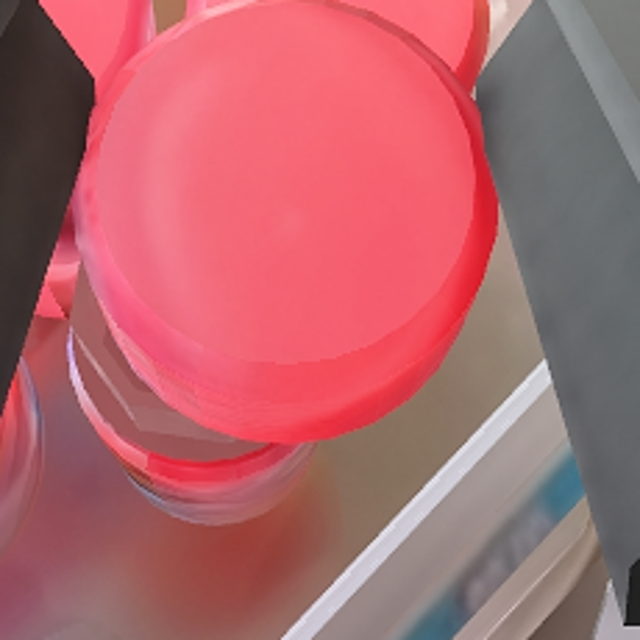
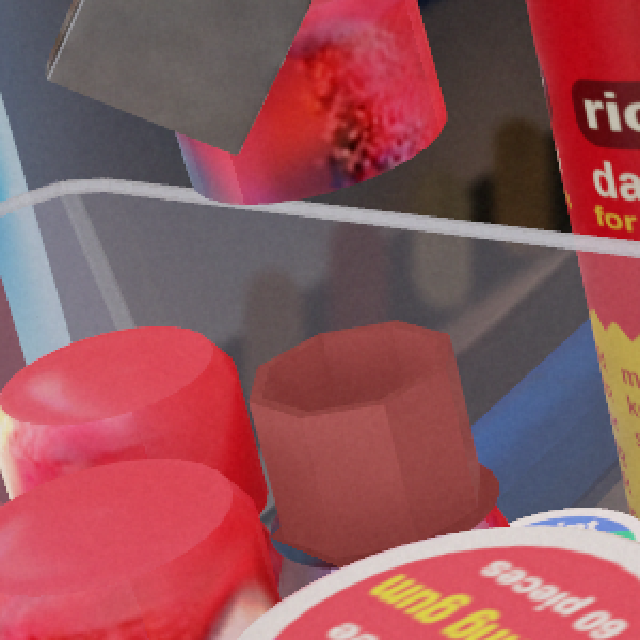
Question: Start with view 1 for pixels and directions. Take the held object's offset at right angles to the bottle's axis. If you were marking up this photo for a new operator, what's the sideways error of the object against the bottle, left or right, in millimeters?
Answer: Right, 7 mm
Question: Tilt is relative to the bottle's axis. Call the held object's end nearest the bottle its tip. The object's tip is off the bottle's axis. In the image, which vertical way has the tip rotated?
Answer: Down
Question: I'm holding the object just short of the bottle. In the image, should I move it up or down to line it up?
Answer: up
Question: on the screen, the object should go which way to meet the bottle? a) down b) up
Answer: b
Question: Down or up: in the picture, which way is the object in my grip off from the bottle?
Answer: down
